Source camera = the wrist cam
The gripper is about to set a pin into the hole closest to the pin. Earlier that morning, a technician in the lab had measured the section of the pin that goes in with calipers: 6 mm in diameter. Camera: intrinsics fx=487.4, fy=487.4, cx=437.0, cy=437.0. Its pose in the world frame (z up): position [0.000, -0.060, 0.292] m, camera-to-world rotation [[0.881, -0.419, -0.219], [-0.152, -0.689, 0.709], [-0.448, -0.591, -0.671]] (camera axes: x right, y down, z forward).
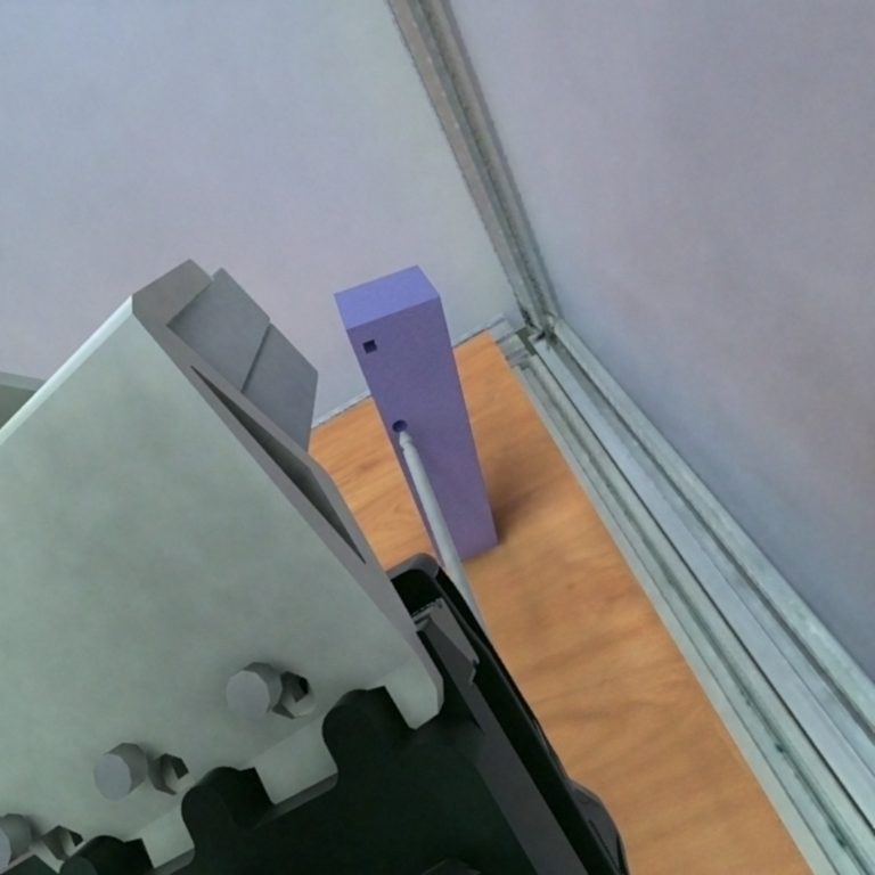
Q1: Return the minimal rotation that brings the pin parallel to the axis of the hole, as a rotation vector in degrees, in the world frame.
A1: [-11, -2, 3]
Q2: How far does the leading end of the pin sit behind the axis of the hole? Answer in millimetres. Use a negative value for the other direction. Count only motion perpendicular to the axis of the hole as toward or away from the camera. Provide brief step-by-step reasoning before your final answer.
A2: Leading end at [402, 432], hole at [399, 426]
Gap along the axis ≈ 4.9 mm
Pushed straight in, it lands at [400, 426]
Its miss has a component of 0.2 px away from the viewer
Scale that way ≈ 1.6 px/mm
Offset = 0.2 / 1.6 = 0.1 mm
So: +0.1
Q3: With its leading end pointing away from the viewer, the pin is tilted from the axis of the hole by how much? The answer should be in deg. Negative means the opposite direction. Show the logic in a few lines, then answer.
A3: If it were straight, the pin would be seen about 41° from end-on
It's seen about 52° from end-on
Its back end leans 52 - 41 = 11° away from the viewer, so its leading end points toward the viewer
So: -11
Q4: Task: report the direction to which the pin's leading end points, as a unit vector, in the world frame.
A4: [-0.11, 0.98, 0.19]
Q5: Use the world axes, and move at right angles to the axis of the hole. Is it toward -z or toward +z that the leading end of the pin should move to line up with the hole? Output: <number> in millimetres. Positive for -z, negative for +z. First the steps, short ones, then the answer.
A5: Move to the right ≈ -0.2 mm, along [0.96, 0.15, -0.25]
Move away from the viewer ≈ -0.1 mm, along [-0.24, -0.04, -0.97]
z: -0.2 × -0.25 + -0.1 × -0.97 = 0.1 mm
So: -0.1
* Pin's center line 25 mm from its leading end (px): [418, 473]
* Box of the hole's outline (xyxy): [392, 419, 407, 432]
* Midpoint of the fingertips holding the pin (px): [547, 808]
